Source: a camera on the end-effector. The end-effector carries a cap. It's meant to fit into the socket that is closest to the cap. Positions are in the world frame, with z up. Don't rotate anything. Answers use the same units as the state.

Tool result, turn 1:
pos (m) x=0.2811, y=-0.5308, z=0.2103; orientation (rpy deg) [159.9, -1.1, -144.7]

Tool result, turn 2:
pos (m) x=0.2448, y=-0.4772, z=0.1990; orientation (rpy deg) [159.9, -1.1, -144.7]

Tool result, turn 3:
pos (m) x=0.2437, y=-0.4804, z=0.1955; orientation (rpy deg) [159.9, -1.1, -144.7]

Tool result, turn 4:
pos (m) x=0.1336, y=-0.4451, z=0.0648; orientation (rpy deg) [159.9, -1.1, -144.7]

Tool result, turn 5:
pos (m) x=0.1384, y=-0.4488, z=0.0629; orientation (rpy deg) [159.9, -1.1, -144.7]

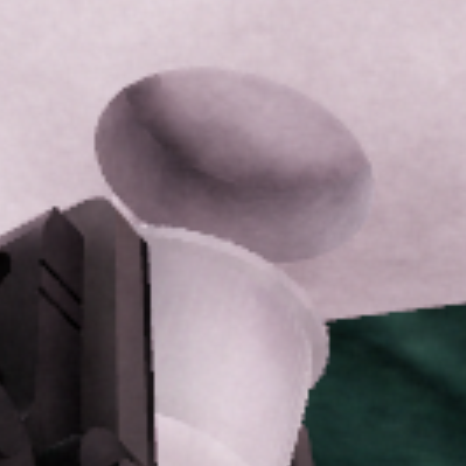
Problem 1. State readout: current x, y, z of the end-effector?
x=0.1384, y=-0.4488, z=0.0629

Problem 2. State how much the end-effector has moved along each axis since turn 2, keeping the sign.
x=-0.1064, y=0.0284, z=-0.1361

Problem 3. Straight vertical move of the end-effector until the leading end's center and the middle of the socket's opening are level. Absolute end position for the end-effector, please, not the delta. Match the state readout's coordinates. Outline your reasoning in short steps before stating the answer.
Now at x=0.1384, y=-0.4488, z=0.0629
Move by x=0.0000, y=0.0000, z=-0.0193
x: 0.1384 + 0.0000 = 0.1384
y: -0.4488 + 0.0000 = -0.4488
z: 0.0629 - 0.0193 = 0.0436
=> x=0.1384, y=-0.4488, z=0.0436
